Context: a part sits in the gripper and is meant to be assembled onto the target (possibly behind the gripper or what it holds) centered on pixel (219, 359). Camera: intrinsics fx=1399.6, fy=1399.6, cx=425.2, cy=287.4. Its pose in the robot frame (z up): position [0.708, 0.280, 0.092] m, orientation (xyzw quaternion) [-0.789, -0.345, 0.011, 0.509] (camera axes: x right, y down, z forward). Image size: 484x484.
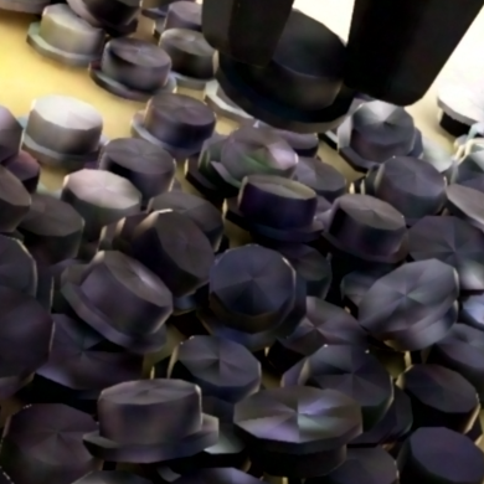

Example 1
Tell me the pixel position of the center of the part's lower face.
(281, 84)

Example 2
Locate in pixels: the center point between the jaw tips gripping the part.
(304, 80)

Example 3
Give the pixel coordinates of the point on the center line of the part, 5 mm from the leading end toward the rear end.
(301, 42)

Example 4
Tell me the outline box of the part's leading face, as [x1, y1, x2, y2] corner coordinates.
[213, 36, 347, 134]

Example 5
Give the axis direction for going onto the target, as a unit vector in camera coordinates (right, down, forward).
[-0.33, 0.81, 0.48]

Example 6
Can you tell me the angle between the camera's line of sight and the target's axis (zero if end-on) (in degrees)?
56

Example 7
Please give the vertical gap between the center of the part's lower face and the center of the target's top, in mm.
35.2

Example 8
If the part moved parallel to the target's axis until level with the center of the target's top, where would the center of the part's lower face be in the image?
(185, 384)

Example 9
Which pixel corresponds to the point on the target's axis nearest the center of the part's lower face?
(316, 68)

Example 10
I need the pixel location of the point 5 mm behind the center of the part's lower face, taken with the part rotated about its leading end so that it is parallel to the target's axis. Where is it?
(297, 34)

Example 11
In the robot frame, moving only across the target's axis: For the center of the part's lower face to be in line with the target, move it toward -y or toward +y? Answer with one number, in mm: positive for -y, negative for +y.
-6.7

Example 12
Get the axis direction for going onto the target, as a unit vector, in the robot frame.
[0.00, 0.00, -1.00]

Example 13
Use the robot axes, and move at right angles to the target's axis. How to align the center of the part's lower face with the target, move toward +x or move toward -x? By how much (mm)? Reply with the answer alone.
1.3 mm -x

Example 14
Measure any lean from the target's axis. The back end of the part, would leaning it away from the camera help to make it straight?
Yes

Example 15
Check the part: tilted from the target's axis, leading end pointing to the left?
Yes

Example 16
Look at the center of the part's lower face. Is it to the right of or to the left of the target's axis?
Left

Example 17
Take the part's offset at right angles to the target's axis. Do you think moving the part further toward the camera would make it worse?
Yes

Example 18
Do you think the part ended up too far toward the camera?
Yes
